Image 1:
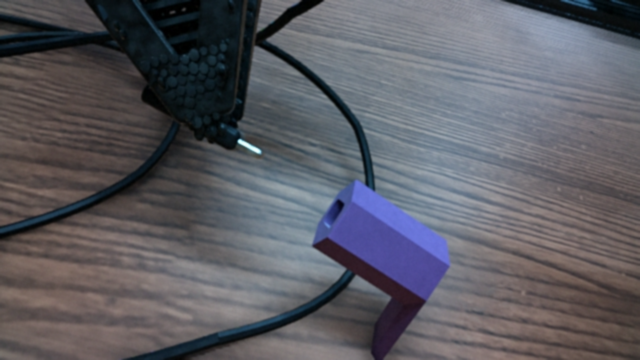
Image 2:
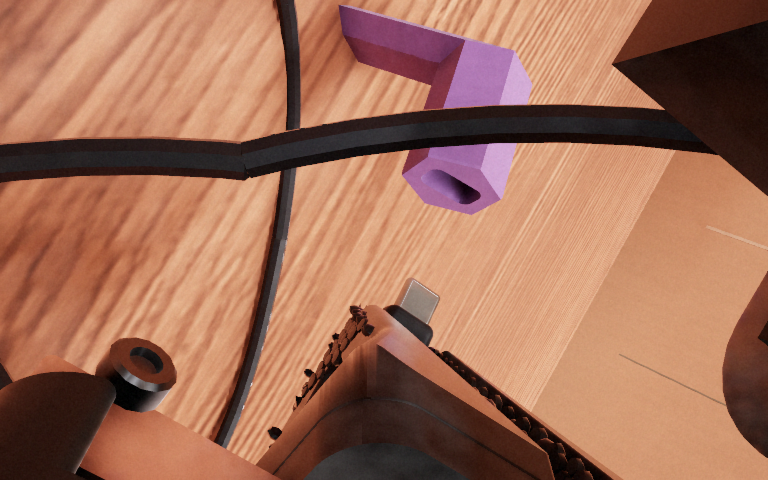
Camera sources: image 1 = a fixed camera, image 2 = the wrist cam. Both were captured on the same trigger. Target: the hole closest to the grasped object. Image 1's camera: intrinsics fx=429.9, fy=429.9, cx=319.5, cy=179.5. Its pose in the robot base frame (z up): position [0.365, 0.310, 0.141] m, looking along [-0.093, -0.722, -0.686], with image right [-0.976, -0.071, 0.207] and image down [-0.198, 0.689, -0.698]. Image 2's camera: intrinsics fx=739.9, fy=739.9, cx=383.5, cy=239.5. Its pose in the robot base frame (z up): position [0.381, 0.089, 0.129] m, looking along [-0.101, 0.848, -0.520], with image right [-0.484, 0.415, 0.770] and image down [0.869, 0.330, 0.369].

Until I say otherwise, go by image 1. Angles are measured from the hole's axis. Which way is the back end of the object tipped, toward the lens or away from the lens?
Away from the lens

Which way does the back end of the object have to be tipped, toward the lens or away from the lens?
Toward the lens

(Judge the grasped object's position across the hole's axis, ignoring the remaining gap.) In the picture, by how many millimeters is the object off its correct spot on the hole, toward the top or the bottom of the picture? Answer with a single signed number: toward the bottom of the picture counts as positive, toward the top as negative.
-2.2 mm

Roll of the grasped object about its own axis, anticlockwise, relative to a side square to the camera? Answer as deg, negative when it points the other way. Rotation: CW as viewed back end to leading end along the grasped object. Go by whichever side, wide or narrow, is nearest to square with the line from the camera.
-1.3

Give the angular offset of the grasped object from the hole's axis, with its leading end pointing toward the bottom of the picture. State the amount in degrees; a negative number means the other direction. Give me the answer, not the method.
-4.1
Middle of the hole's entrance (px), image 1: (333, 212)
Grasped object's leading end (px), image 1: (262, 156)
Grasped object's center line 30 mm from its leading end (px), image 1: (165, 102)
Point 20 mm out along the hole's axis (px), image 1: (274, 173)
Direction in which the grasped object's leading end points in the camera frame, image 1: [0.87, 0.49, 0.04]
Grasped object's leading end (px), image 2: (424, 286)
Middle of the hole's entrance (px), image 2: (450, 187)
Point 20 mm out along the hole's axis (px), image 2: (426, 266)
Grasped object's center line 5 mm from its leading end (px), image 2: (414, 307)
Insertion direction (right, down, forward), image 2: [0.29, -0.85, 0.43]
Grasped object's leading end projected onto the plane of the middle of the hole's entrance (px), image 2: (455, 183)
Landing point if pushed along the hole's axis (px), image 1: (337, 206)

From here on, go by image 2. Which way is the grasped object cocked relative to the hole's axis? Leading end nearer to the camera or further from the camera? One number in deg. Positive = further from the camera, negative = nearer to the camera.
-1.1

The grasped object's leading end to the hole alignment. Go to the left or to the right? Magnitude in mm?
Left, 0.8 mm

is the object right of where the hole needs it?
yes
